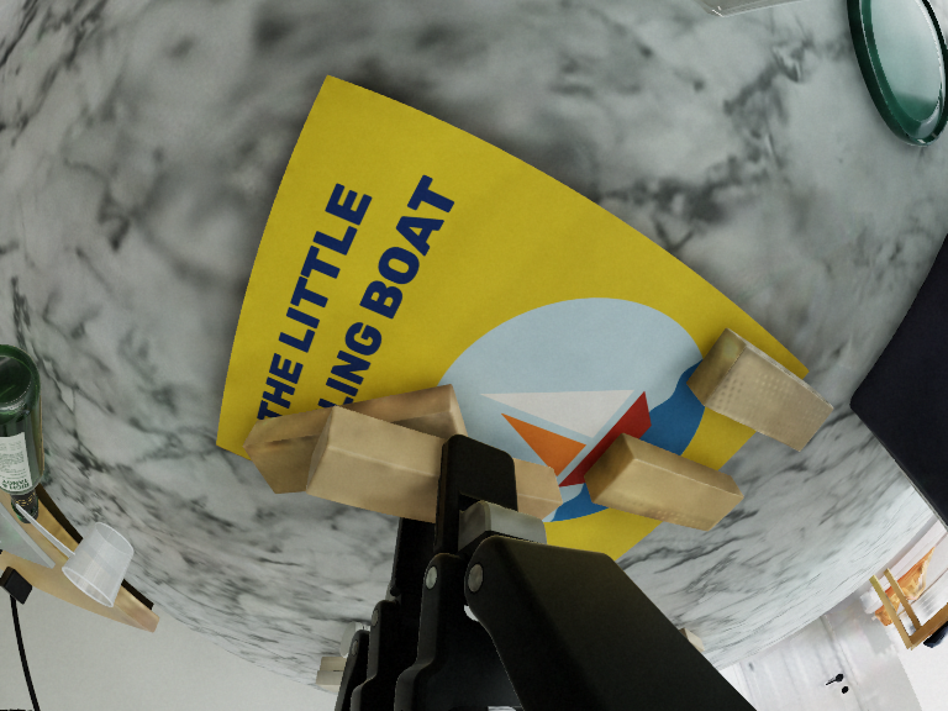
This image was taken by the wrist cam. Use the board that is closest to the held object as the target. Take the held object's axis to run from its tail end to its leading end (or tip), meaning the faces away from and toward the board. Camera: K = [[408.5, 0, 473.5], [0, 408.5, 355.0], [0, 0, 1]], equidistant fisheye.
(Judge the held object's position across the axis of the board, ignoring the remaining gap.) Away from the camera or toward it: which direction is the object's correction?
Away from the camera.
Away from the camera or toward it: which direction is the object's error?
Toward the camera.
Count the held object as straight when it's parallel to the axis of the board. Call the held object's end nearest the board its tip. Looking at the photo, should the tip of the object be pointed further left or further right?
It should be pointed further right.
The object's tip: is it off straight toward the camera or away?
Toward, by 10°.
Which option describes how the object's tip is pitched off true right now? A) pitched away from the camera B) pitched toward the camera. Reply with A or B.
B
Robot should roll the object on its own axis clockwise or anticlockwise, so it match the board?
anticlockwise
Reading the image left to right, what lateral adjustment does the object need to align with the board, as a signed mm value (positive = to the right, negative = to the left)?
+25 mm
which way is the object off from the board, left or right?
left
